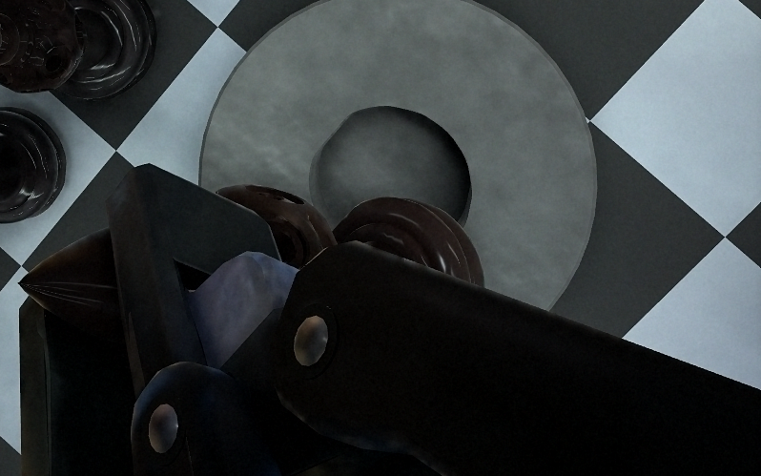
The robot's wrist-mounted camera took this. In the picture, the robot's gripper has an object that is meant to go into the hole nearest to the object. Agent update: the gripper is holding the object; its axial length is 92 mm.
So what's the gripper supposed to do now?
Swing the object's back end 27° right and 11° toward the bottom of the picture, pivoting on its leading end. Shift the object 4.9 mm left and 16.0 mm toward the top of the picture. Then slide it straight in.
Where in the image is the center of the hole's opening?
[390, 186]
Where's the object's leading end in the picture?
[411, 283]
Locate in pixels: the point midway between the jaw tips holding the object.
[139, 257]
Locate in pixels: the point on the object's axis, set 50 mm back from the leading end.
[247, 283]
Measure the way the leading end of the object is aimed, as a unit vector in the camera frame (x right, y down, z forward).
[0.59, 0.09, 0.80]
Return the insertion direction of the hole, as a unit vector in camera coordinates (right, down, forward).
[0.17, -0.13, 0.98]
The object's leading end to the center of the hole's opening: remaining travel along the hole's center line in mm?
Unclear from nearly end-on: probably 1 to 21 mm. A side view would settle it.
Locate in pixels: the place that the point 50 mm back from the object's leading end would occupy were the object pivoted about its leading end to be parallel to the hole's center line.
[399, 371]
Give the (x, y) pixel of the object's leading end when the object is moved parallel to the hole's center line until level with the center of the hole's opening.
[414, 266]
